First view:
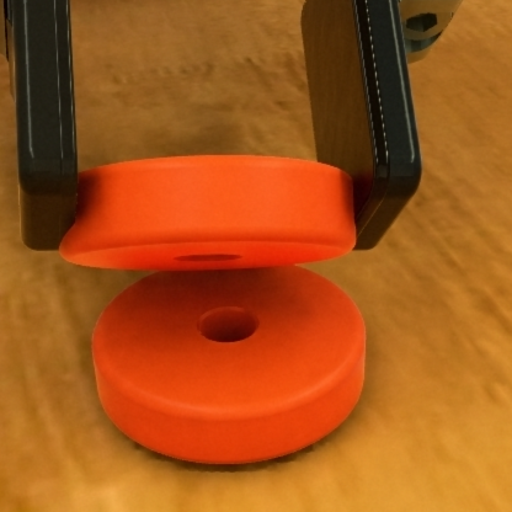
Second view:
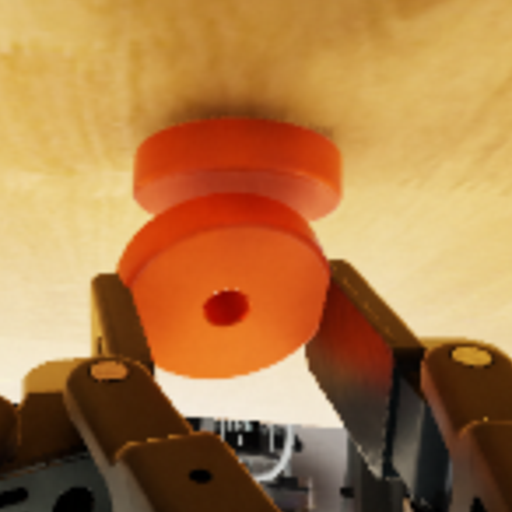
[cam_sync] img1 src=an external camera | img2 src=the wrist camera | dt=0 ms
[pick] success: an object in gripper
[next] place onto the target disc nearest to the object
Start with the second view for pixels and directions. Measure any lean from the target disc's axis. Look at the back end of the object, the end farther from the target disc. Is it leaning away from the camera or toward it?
Toward it

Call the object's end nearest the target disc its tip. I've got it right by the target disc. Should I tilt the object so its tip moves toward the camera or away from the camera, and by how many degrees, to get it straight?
Tip toward the camera, 35°

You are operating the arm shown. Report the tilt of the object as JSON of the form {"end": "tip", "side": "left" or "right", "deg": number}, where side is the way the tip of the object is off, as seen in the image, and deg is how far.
{"end": "tip", "side": "left", "deg": 12}

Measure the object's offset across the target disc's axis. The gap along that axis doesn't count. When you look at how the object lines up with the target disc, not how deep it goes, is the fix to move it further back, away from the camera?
No

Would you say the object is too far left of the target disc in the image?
Yes
